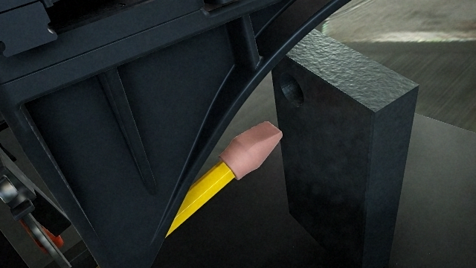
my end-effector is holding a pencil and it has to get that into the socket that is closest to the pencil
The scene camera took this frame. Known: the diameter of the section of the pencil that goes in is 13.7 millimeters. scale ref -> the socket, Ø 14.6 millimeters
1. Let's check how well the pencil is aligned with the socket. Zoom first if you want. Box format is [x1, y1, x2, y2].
[150, 0, 360, 210]
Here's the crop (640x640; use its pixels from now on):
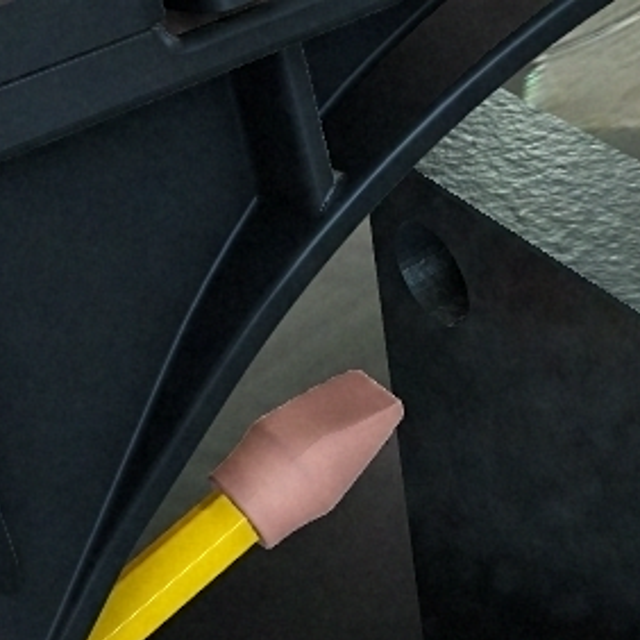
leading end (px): [382, 388]
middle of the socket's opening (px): [431, 274]
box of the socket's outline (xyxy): [395, 220, 469, 327]
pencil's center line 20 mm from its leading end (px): [257, 496]
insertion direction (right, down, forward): [0.83, -0.47, 0.30]
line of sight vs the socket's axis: 63°
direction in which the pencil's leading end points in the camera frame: [0.75, -0.64, 0.19]
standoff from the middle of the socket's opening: 13.5 mm
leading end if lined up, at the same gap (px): [342, 324]
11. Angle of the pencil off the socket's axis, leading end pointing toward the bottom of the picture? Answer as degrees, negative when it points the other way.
-10
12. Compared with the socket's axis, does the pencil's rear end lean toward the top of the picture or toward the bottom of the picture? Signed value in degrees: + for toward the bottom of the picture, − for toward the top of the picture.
10
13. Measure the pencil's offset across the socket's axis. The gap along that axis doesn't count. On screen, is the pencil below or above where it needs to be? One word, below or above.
below
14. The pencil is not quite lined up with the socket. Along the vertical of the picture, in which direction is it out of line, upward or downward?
Downward
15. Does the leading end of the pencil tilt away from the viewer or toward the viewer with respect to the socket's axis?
toward
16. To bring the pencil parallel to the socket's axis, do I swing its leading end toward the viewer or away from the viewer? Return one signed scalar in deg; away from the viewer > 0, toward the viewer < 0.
7
